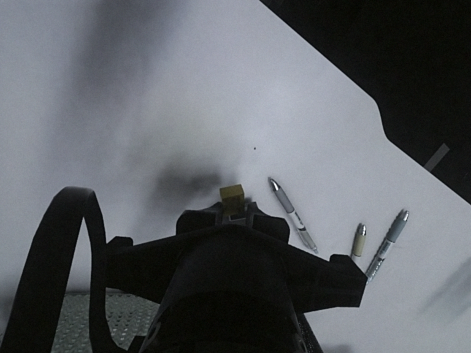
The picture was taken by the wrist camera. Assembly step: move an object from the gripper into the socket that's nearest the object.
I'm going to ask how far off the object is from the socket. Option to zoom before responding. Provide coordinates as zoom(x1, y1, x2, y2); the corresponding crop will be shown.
zoom(200, 160, 300, 260)
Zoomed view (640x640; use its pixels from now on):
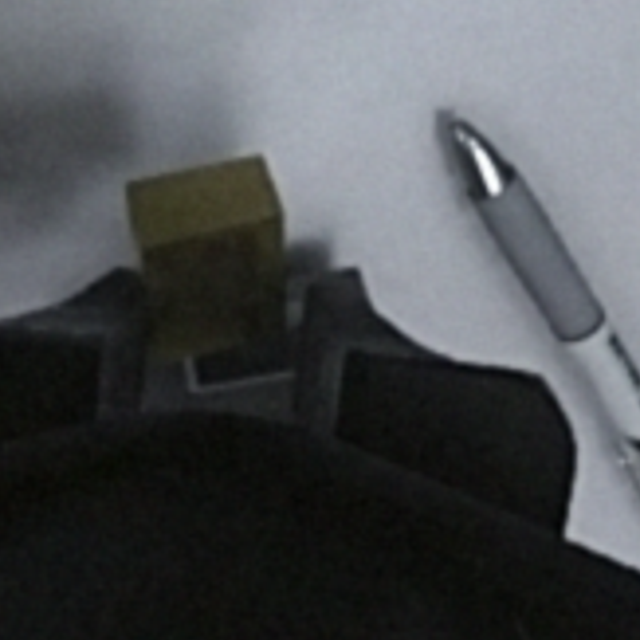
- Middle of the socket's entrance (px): (257, 343)
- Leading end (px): (213, 320)
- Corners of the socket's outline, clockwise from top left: (184, 323), (312, 302), (333, 364), (198, 387)
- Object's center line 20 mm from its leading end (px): (207, 248)
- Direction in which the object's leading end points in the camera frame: [0.03, 0.68, 0.73]
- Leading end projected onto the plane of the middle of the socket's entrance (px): (217, 391)

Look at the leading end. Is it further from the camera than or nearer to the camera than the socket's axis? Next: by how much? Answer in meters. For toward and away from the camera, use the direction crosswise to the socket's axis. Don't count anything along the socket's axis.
0.010 m nearer

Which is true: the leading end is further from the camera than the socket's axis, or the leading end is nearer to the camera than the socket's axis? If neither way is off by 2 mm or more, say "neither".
Nearer

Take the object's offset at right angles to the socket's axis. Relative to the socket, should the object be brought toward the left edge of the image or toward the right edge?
It should be brought toward the right edge.

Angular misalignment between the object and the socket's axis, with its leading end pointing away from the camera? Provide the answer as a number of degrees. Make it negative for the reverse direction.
9

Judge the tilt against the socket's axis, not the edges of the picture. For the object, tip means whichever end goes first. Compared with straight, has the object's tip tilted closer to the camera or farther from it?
Farther from the camera.

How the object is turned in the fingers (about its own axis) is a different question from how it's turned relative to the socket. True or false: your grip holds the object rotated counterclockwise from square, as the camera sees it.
True

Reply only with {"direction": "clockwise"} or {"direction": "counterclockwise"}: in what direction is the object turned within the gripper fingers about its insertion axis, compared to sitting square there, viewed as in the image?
{"direction": "counterclockwise"}

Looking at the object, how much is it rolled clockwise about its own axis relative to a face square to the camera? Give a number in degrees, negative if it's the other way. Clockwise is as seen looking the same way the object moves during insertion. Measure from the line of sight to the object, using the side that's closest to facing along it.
-11

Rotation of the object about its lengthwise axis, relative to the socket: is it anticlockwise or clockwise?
Anticlockwise
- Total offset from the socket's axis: 0.013 m
